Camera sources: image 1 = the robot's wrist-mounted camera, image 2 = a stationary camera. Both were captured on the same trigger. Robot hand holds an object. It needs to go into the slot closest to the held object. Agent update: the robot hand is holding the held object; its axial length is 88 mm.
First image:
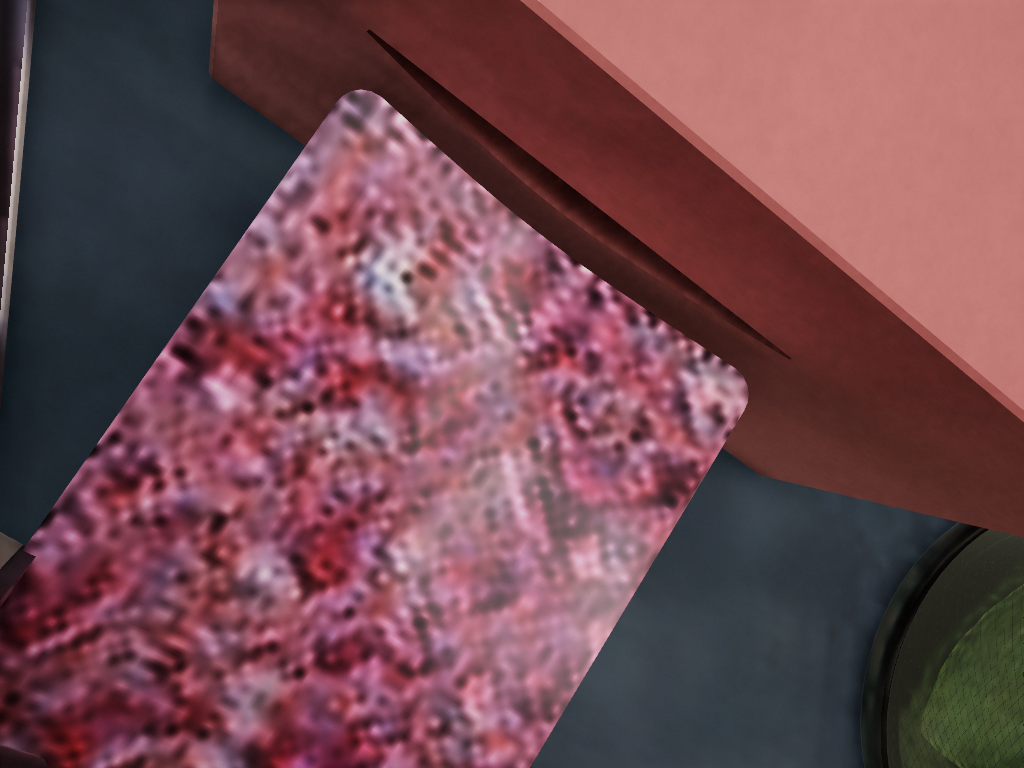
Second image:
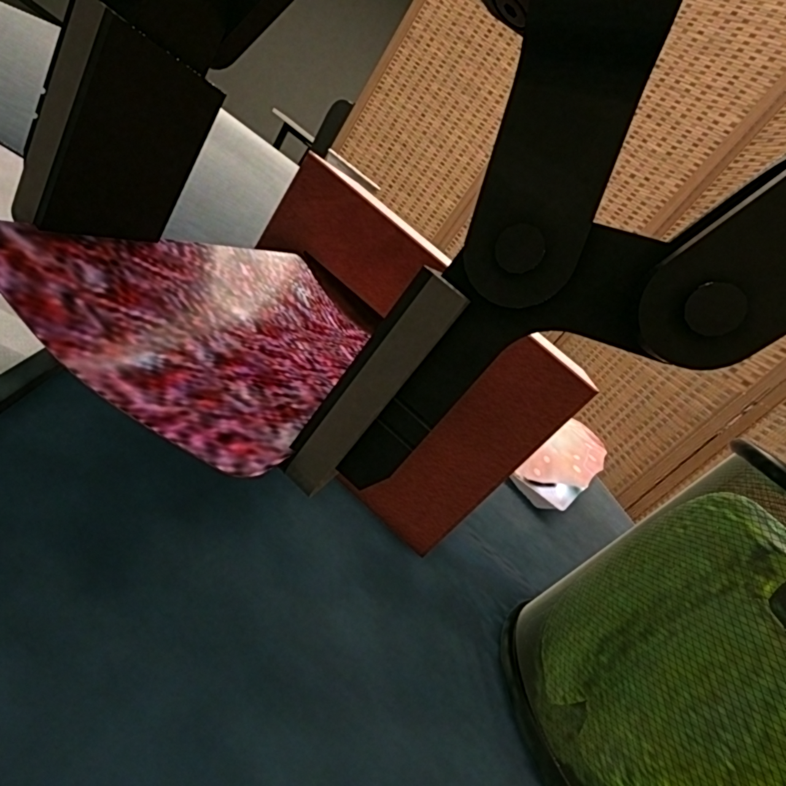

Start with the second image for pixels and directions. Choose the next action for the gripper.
It's lined up and straight, so slide it straight in.
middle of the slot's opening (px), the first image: (582, 212)
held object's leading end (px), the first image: (563, 242)
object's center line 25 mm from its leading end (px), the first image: (438, 435)
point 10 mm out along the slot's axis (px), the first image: (534, 287)
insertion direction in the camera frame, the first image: [0.53, -0.84, 0.14]
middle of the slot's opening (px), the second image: (361, 315)
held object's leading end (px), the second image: (356, 317)
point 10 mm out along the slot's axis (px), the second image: (349, 317)
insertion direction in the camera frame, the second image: [0.31, -0.21, 0.93]
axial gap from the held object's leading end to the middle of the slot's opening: 3.9 mm
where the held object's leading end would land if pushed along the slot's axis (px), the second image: (361, 316)
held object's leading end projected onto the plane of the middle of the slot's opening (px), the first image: (581, 213)
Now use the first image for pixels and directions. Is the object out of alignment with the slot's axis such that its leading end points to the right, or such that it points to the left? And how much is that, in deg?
0 degrees
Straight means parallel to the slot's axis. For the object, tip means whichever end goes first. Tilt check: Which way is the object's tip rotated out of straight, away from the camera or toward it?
The tip is rotated 2° toward the camera.
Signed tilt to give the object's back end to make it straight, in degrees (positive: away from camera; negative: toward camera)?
-2°
